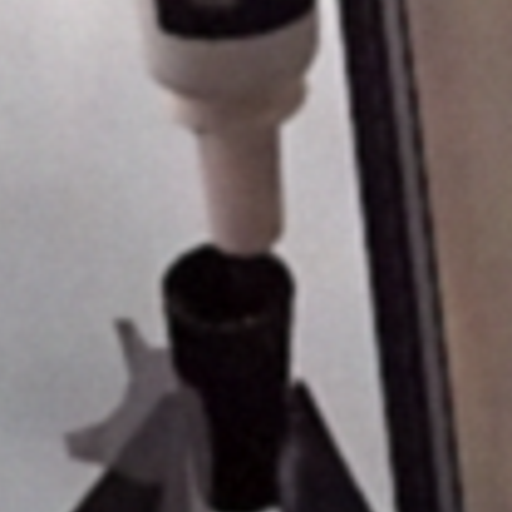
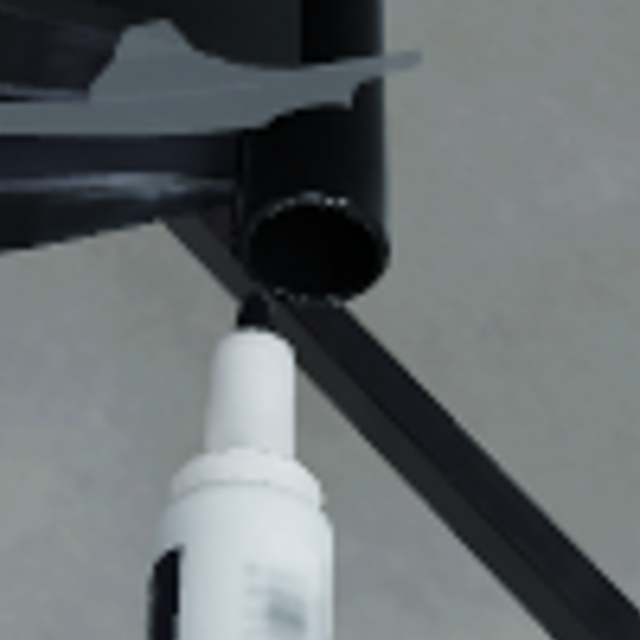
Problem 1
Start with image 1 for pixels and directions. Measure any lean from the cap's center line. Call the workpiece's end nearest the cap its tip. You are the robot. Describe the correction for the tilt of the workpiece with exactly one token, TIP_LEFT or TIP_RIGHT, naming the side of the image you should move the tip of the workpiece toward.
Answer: TIP_LEFT
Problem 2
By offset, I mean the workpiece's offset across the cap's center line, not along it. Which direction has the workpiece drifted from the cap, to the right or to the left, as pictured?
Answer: It has drifted to the right.
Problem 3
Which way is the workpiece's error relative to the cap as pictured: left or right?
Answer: Right
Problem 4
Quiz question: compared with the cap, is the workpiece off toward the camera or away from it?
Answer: Toward it
